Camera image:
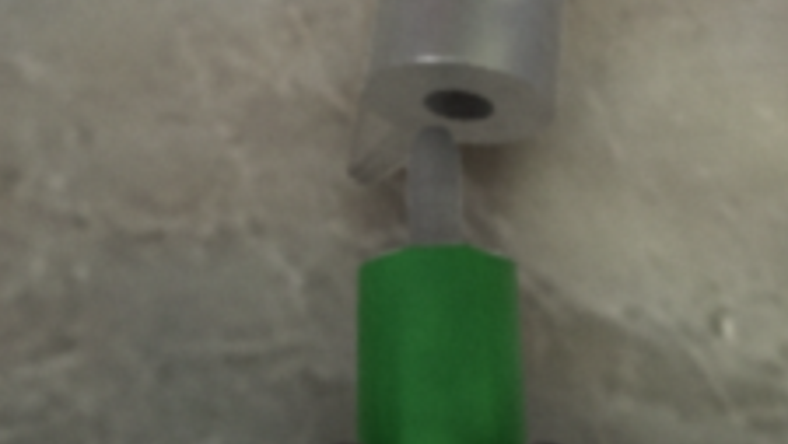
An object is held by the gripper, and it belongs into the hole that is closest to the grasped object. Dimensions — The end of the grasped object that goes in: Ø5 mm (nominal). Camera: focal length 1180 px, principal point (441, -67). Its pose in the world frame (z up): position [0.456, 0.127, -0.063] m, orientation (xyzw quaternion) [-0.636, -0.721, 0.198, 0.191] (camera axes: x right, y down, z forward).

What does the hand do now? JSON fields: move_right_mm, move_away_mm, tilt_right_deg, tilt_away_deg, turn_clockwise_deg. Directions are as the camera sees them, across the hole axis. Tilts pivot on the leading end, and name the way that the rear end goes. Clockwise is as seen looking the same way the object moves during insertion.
{"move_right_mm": 2.1, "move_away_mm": -0.5, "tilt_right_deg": -8, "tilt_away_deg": 1, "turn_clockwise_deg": 0}
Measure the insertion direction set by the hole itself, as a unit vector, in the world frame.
[-1.00, 0.00, 0.00]
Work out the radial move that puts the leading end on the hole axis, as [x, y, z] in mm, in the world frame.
[0.0, 2.1, 0.4]
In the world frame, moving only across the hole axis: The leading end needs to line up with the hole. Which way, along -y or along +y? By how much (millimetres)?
2.1 mm +y
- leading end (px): (433, 130)
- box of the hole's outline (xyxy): [422, 90, 494, 120]
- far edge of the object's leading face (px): (432, 138)
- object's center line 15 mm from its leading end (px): (437, 286)
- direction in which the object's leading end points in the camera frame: [-0.03, -0.85, 0.53]
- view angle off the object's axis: 67.3 degrees
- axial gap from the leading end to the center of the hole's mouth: 2.7 mm
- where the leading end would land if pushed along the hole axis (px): (436, 104)
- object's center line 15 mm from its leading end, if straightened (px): (412, 285)
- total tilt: 8.4 degrees
